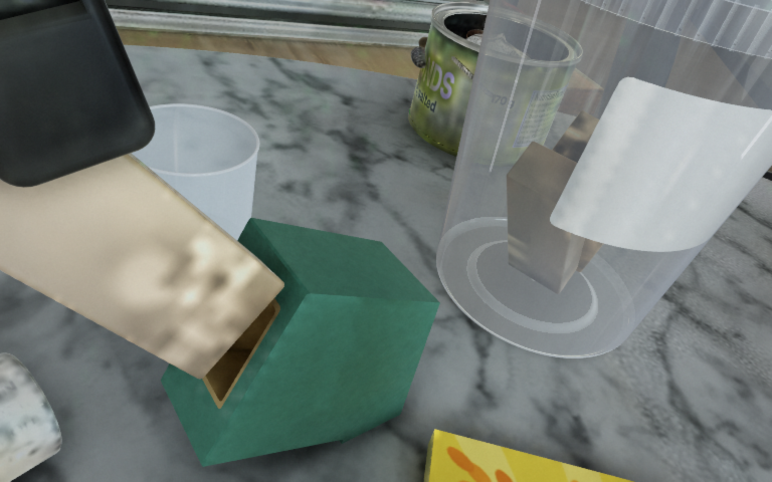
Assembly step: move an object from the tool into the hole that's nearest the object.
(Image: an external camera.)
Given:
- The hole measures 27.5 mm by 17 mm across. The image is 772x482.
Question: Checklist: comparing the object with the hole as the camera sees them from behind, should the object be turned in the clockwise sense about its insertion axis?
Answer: Yes
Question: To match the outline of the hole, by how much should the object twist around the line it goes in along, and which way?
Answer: Clockwise, 11°.
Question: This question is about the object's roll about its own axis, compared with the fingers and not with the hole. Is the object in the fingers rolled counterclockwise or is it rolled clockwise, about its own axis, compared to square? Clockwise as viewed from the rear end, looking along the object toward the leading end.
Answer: counterclockwise
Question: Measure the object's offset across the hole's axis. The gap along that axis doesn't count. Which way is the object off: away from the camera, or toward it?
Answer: toward
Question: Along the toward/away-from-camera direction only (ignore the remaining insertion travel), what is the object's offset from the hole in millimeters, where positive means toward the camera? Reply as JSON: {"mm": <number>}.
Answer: {"mm": 10.3}
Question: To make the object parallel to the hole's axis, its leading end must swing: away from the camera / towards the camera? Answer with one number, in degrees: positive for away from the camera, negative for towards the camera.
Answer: -6
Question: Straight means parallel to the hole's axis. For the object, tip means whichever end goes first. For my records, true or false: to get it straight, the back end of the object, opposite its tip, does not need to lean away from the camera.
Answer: False
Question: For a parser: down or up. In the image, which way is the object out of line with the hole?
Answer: up
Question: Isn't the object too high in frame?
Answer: Yes
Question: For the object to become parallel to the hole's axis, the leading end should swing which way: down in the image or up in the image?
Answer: up
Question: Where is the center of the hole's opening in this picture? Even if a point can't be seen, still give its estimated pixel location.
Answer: (231, 332)
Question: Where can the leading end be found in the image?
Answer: (231, 316)
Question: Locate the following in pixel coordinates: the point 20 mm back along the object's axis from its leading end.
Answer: (158, 266)
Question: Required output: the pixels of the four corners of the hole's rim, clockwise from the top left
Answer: (242, 261), (276, 310), (220, 403), (191, 351)
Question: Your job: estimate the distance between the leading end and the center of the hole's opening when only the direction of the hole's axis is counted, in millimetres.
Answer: 7.7
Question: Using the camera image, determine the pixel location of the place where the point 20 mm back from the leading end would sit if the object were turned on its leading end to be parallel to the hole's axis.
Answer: (139, 313)
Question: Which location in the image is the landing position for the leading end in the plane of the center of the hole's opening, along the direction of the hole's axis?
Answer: (260, 317)
